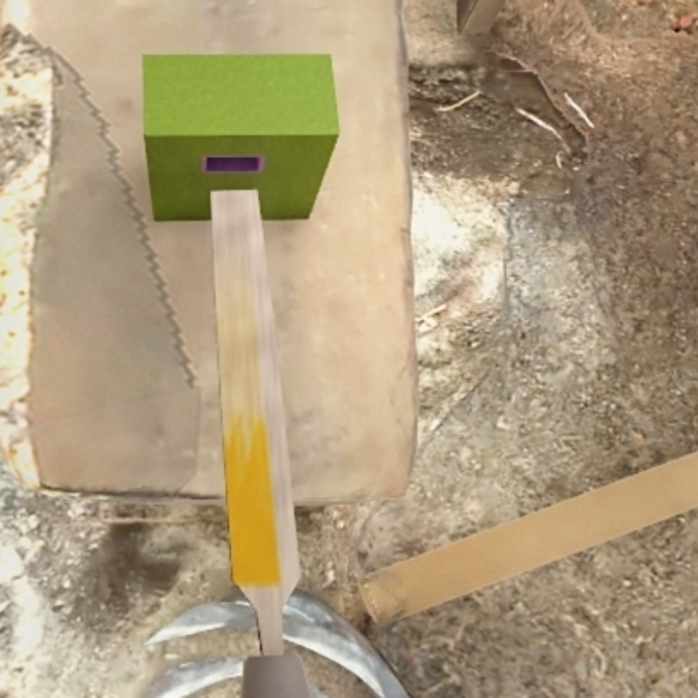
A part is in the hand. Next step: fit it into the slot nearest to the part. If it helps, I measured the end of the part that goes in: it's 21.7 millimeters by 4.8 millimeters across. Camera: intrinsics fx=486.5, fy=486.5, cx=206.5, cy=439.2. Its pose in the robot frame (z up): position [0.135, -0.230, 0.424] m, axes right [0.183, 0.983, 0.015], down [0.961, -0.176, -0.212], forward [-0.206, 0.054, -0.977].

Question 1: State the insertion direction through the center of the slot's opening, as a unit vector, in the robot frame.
[-0.99, 0.14, 0.00]
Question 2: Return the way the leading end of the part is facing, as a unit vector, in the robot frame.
[-0.97, 0.14, -0.17]
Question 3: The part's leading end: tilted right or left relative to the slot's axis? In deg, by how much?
left, 1°
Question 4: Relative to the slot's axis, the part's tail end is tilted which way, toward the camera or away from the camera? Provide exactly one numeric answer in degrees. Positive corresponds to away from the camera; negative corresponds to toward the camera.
-10
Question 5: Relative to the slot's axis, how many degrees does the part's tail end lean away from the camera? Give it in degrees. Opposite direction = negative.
-10
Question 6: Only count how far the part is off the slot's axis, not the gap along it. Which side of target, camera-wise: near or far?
Near.
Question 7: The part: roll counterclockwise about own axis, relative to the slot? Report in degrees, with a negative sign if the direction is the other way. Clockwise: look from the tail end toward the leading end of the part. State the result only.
2
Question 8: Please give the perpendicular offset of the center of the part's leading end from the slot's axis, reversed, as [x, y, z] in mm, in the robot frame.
[0.2, 1.4, -8.1]
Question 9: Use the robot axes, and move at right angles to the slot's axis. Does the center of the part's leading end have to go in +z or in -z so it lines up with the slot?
-z
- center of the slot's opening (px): (232, 164)
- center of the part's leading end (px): (233, 194)
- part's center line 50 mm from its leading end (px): (241, 283)
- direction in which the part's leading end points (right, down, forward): [-0.04, -0.93, 0.37]
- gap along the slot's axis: 23 mm
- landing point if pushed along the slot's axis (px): (231, 150)
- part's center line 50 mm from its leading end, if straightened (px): (239, 295)
